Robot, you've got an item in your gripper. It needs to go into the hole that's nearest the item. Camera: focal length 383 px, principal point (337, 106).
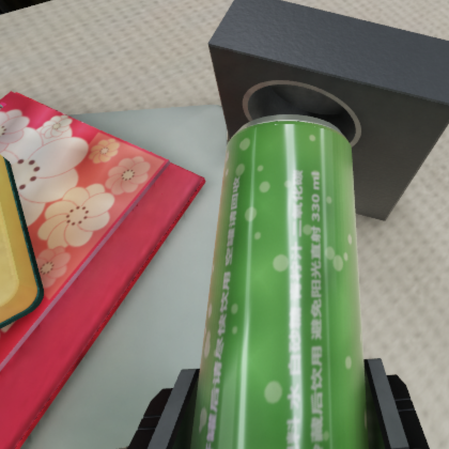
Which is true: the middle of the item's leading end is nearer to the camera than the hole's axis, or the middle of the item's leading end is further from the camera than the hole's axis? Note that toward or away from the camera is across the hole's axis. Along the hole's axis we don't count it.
nearer
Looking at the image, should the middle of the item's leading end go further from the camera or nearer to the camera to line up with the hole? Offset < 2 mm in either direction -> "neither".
further
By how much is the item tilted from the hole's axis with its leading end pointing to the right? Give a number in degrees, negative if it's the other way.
-15.7
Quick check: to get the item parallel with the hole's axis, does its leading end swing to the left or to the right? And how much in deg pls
15.7 deg right
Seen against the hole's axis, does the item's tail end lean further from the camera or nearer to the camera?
further
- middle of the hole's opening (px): (301, 121)
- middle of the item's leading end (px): (290, 138)
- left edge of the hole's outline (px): (247, 103)
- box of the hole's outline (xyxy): [248, 84, 355, 151]
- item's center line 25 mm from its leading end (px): (289, 191)
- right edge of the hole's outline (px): (353, 138)
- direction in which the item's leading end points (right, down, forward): [-0.03, -0.87, 0.50]
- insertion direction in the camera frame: [0.22, -0.78, 0.59]
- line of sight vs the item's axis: 64.8 deg
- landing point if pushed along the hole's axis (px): (303, 101)
